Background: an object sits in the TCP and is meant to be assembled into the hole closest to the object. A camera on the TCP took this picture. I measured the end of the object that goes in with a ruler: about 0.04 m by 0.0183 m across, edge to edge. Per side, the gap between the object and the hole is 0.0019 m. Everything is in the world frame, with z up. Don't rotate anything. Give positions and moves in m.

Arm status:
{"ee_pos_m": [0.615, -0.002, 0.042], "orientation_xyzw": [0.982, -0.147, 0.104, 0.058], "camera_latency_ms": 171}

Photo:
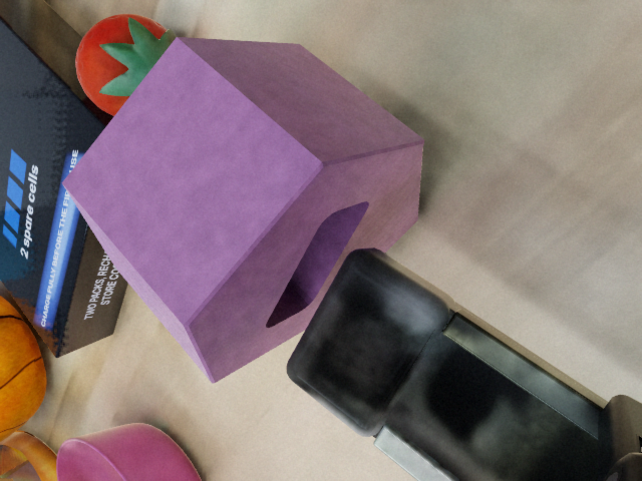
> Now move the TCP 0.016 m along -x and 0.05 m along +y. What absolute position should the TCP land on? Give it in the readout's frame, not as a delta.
[0.599, 0.048, 0.042]
